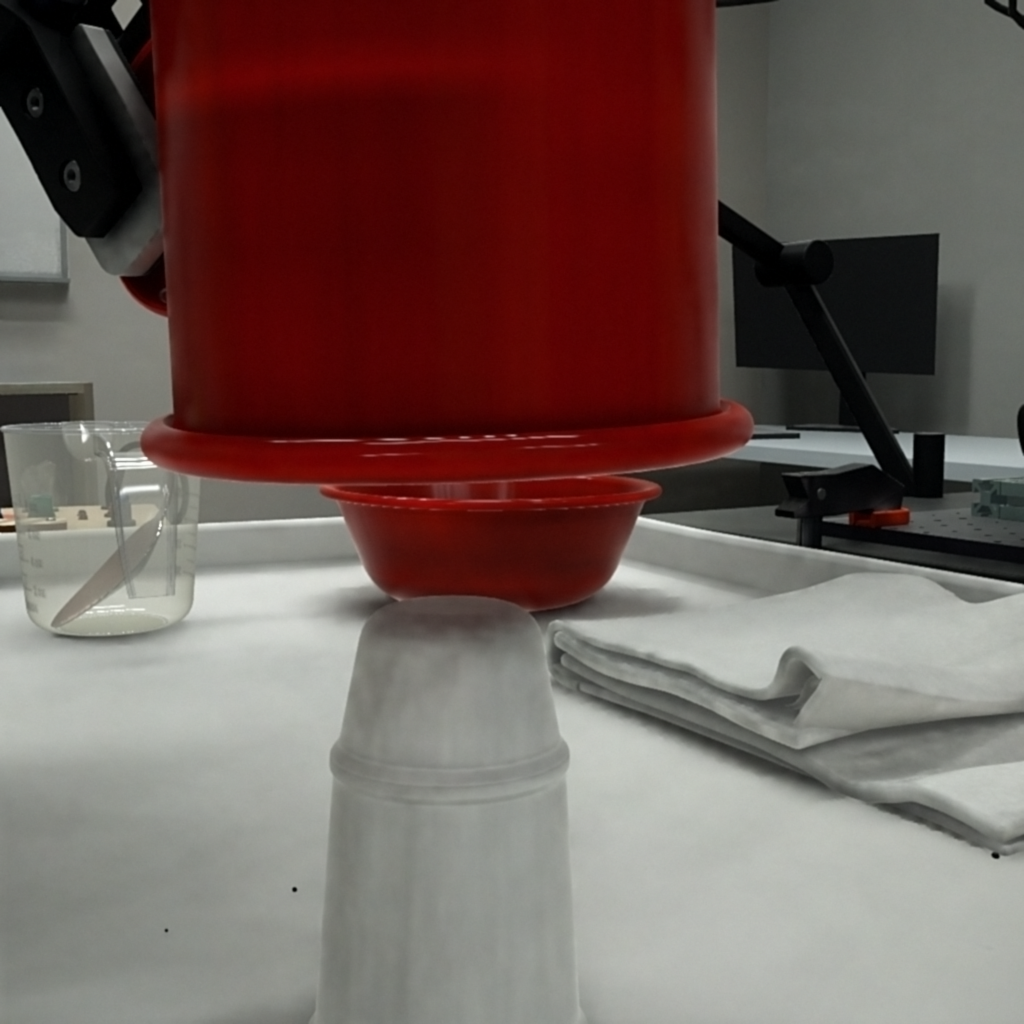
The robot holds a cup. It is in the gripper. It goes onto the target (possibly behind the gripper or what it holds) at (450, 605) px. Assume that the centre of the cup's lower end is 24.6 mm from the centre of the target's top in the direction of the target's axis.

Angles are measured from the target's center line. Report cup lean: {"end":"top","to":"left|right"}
{"end":"top","to":"left"}
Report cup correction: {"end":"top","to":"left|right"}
{"end":"top","to":"right"}
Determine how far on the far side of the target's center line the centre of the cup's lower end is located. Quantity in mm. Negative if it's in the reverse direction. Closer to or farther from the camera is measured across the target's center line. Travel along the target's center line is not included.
0.1
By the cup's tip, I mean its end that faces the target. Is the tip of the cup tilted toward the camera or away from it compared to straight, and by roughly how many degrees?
Away from the camera, 3.2°
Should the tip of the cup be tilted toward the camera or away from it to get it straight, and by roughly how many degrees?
Toward the camera, 3.2°
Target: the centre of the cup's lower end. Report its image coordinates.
(450, 447)
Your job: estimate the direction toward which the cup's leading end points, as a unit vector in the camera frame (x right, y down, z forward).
[0.02, 0.99, 0.16]
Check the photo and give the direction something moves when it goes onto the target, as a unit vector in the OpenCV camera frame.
[0.00, 0.99, 0.10]
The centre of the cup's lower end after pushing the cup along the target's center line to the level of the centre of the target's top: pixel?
(450, 605)
